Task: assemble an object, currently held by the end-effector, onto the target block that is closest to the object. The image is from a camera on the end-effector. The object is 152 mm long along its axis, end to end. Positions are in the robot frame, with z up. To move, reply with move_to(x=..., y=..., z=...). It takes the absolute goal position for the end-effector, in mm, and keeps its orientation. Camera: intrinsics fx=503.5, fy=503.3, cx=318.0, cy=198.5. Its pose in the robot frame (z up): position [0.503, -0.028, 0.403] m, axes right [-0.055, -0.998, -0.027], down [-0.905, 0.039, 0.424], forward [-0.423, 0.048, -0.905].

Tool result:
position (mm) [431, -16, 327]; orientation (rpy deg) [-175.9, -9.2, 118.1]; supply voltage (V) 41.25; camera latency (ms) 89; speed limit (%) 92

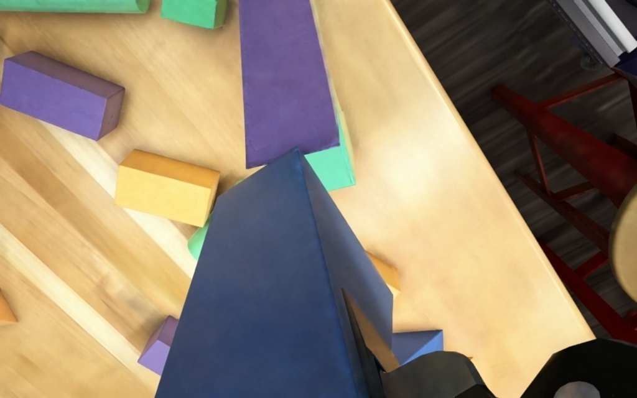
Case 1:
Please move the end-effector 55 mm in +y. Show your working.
Now at [431, -16, 327]
Move by [0, 55, 0]
x: 431 + 0 = 431
y: -16 + 55 = 39
z: 327 + 0 = 327
Answer: move_to(x=431, y=39, z=327)
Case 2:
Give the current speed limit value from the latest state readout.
92%
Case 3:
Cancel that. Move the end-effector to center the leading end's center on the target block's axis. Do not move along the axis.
move_to(x=426, y=-14, z=327)
